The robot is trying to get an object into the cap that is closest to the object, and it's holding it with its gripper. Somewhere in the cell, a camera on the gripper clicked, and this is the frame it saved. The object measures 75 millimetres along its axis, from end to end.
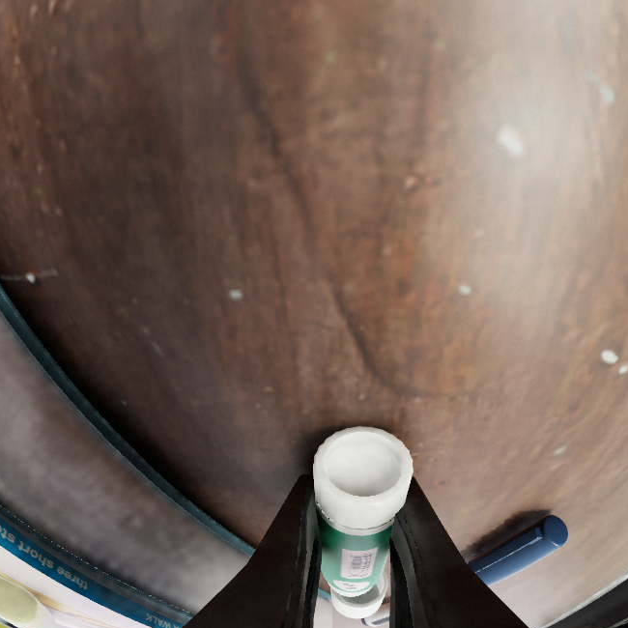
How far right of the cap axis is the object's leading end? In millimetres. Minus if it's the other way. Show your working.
Leading end at [350, 577], cap at [359, 582]
Gap along the axis ≈ 4.4 mm
Pushed straight in, it lands at [350, 580]
Its miss has a component of 8.9 px left
Scale that way ≈ 2.97 px/mm
Offset = 8.9 / 2.97 = 3.0 mm
So: -3.0
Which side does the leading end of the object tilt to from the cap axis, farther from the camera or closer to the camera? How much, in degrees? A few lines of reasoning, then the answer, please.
If it were straight, the object would be seen about 17° from end-on
It's seen about 17° from end-on
Its rear end leans 17 - 17 = 0°
So: 0°
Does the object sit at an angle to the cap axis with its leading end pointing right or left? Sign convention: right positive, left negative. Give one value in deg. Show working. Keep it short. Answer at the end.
Leading end at [350, 577]
50 mm back along its center line: [357, 518]
If it were straight, that would be at [356, 518]
The difference has a component of 1.4 px right
At about 4.27 px/mm, that's 1.4 / 4.27 = 0.3 mm
Its rear end leans asin(0.3 / 50) = 0° that way
So: 0
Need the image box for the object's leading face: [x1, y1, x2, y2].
[328, 558, 373, 597]
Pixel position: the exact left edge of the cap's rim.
[334, 579]
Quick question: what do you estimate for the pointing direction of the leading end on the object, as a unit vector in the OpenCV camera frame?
[-0.01, 0.87, 0.49]
